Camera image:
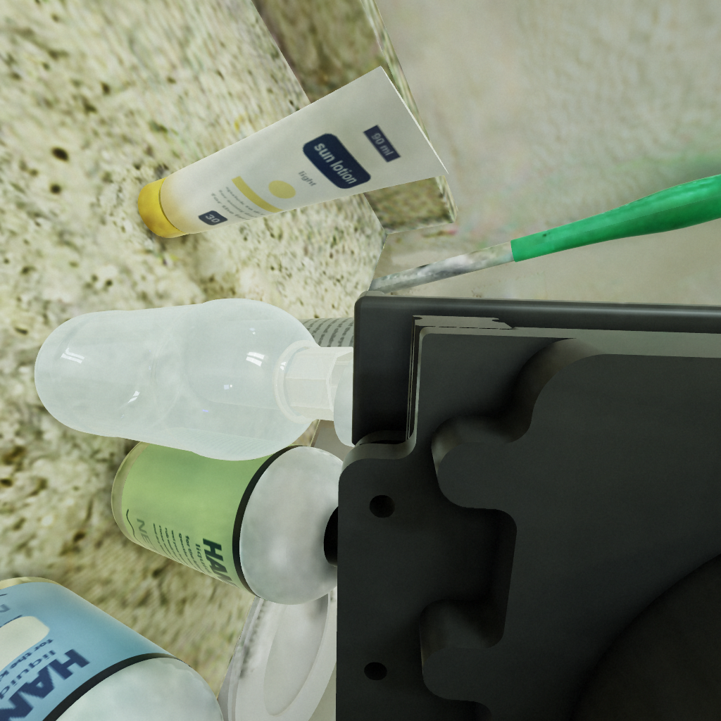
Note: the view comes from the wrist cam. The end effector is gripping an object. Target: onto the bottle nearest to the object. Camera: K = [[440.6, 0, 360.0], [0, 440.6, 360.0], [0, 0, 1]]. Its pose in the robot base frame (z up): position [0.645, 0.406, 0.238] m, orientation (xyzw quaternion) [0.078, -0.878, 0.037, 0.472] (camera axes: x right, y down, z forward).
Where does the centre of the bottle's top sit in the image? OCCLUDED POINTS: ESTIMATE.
x=348, y=383

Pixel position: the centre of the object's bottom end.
x=358, y=398

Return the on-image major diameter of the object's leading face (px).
95 px

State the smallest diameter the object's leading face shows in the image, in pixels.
44 px

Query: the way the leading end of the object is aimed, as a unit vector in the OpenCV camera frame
[-0.87, -0.14, 0.47]

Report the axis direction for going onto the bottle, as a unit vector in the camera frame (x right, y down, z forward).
[-0.83, -0.01, 0.55]

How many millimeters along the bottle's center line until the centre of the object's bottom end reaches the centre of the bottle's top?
4.4 mm

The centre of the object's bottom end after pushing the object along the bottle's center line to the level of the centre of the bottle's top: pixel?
x=346, y=397

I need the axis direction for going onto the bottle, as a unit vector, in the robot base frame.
[0.00, 0.00, -1.00]

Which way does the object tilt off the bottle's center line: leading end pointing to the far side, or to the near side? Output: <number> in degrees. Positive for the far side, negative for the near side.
-6

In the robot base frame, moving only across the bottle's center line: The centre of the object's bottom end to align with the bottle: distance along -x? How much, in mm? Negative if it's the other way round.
+0.4

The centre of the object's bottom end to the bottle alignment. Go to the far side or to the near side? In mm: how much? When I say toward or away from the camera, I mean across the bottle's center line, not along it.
Far side, 0.7 mm

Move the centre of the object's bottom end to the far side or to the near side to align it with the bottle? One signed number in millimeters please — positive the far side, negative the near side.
+0.7

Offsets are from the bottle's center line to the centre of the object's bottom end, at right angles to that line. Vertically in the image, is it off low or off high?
Low

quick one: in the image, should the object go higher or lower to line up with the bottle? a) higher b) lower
a

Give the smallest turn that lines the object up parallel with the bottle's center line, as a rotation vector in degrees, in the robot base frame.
[7, 7, 0]

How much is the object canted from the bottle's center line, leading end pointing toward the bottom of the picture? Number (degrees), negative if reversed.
-7
